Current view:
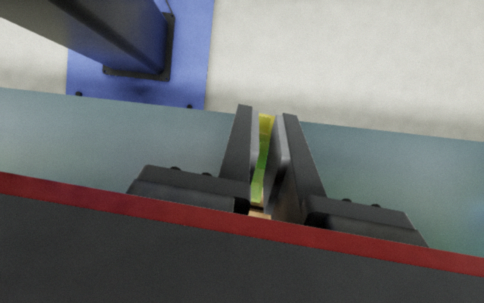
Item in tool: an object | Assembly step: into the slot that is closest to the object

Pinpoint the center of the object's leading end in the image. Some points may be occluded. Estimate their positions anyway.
(250, 201)
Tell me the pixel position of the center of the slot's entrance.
(255, 207)
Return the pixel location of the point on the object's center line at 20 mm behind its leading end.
(258, 157)
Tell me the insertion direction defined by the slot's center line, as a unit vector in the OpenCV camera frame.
[-0.20, 0.98, 0.09]
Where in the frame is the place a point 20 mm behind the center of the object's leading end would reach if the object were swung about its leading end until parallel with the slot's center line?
(259, 157)
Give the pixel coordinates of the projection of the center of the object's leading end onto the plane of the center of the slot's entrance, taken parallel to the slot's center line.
(249, 204)
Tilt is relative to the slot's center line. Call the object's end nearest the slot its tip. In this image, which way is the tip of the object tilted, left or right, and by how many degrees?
Right, 1.9 degrees
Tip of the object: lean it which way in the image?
Left
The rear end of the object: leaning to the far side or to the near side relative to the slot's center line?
far side
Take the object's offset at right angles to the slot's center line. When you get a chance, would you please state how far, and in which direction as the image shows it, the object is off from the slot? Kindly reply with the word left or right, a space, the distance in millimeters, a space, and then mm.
left 3 mm
